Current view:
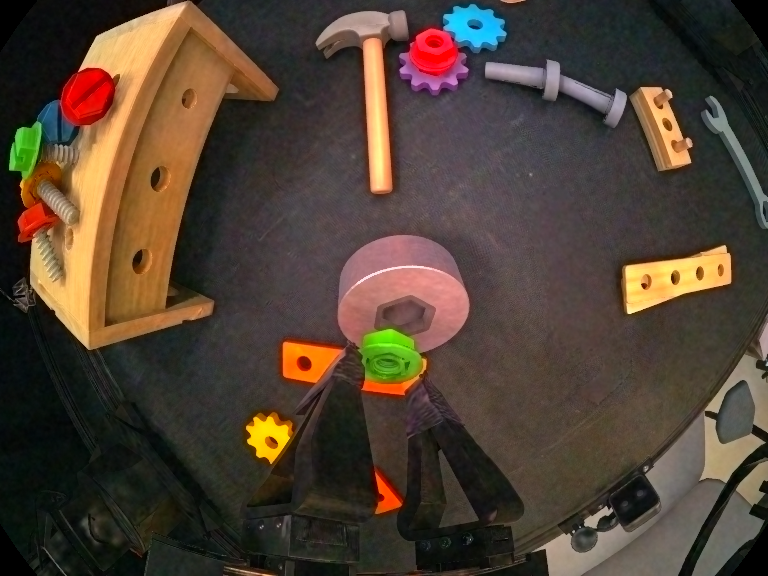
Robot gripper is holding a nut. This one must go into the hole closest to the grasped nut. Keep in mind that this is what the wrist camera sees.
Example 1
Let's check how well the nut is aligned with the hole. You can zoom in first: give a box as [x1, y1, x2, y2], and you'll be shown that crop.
[310, 250, 470, 410]
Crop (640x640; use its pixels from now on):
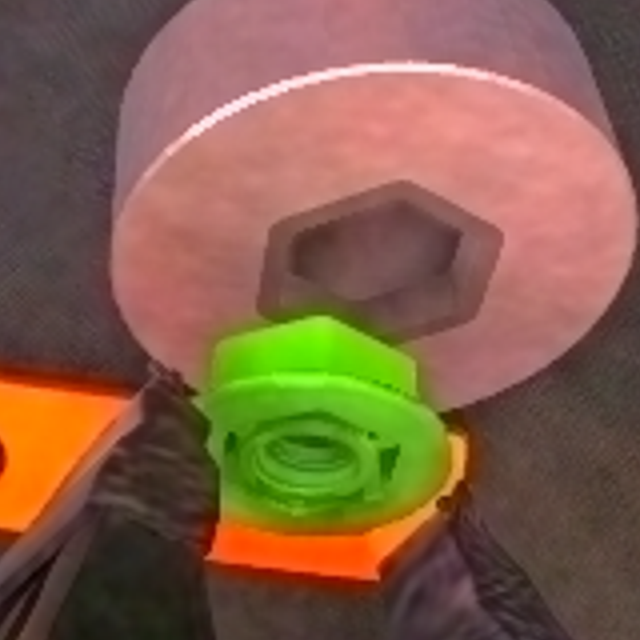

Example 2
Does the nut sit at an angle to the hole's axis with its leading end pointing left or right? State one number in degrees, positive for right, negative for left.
6

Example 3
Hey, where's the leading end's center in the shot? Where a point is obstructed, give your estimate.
[310, 383]

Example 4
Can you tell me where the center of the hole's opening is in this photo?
[378, 274]

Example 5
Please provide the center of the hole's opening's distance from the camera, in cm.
16.6 cm

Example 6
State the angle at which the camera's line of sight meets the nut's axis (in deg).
53

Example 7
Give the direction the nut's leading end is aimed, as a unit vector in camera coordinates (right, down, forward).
[0.04, -0.68, 0.74]

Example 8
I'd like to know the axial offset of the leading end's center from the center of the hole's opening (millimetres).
17

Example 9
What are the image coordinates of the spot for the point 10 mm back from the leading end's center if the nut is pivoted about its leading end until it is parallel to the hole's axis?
[315, 450]

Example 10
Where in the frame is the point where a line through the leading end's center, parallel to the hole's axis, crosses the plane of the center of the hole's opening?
[301, 281]
